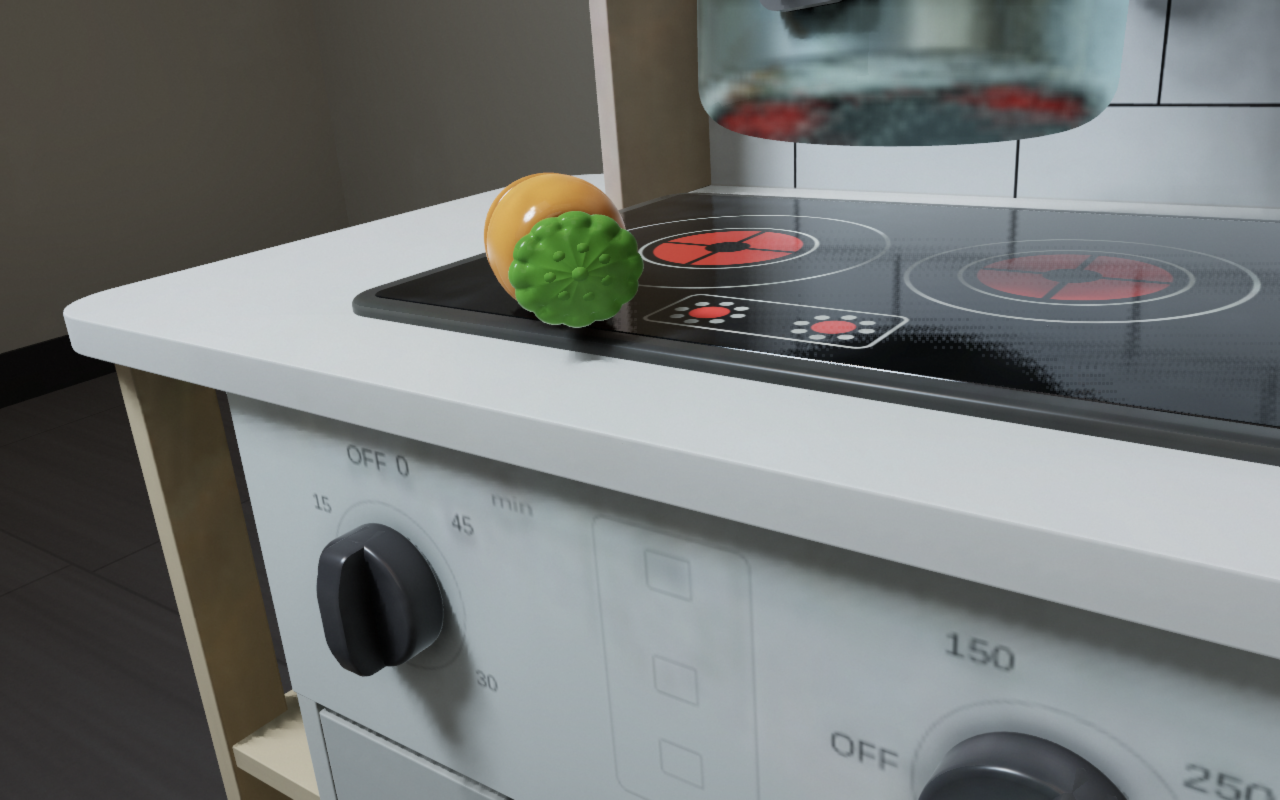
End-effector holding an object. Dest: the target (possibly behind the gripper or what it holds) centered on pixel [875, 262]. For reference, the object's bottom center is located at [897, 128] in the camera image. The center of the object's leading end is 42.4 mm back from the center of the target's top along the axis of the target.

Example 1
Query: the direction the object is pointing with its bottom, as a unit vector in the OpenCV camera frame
[-0.02, 0.99, 0.13]
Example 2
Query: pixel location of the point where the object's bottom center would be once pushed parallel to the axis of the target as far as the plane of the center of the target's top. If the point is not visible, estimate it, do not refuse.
[895, 278]
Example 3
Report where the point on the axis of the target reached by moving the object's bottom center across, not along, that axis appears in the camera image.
[877, 120]
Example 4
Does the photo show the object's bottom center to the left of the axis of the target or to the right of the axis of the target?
Right
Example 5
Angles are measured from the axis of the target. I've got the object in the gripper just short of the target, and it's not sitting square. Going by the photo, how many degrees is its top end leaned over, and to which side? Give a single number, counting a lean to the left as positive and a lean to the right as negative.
-2°
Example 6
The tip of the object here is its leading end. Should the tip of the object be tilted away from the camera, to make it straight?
Yes
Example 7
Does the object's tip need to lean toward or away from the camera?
It needs to lean away from the camera.
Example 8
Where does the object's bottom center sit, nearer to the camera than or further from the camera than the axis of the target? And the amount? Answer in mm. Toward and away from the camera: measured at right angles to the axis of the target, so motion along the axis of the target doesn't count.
Nearer, 19.4 mm
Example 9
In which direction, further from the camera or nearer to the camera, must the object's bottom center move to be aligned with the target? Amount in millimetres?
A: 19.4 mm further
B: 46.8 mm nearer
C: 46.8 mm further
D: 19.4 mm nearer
A
